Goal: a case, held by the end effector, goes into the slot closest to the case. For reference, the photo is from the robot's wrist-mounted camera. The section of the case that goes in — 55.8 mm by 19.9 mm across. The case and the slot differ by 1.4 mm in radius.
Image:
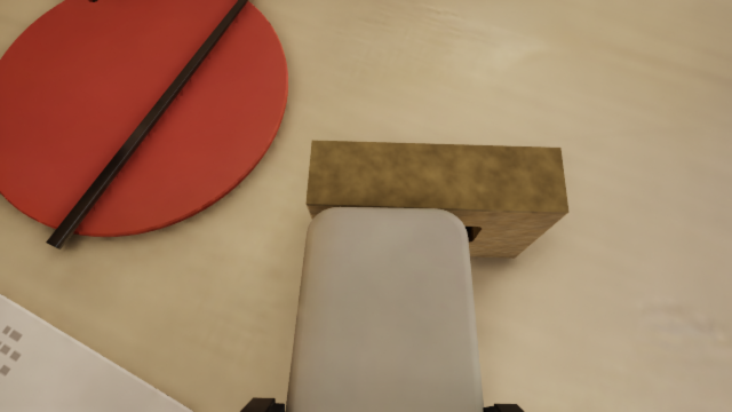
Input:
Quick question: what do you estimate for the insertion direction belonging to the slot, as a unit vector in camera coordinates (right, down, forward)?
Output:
[0.04, -0.93, 0.36]
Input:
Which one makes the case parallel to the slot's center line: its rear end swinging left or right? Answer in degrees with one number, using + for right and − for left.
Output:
-0.9
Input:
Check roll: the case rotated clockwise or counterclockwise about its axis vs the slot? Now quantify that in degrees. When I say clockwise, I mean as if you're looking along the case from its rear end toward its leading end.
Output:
Counterclockwise, 0.9°
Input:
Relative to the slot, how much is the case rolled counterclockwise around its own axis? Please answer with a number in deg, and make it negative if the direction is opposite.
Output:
0.9
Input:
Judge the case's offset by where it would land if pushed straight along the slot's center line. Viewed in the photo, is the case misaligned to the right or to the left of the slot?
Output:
Left
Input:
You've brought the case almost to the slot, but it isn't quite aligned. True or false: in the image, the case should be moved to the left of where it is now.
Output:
False
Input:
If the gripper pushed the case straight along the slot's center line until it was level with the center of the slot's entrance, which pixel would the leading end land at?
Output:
(387, 210)
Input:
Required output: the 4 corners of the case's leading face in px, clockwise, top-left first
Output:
(323, 204), (451, 206), (444, 233), (328, 230)
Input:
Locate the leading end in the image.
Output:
(386, 219)
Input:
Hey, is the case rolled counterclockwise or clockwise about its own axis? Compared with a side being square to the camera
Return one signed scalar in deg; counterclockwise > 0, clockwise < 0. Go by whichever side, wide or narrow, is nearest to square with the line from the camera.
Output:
-0.5
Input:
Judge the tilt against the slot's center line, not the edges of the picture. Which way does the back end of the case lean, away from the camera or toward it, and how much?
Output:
Toward the camera, 11.1 degrees.
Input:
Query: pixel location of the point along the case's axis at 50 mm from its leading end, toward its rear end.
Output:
(384, 356)
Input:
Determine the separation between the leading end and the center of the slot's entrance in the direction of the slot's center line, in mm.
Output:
3.5 mm
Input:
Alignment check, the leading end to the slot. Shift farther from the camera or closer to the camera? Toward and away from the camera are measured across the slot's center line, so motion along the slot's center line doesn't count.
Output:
Farther
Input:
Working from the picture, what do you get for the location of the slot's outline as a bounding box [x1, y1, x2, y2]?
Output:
[338, 221, 483, 242]
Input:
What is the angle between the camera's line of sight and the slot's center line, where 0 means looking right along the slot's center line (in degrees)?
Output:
72.3°
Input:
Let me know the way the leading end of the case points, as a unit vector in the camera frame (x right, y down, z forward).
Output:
[0.04, -0.85, 0.53]
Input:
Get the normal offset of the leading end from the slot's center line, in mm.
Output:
28.2 mm
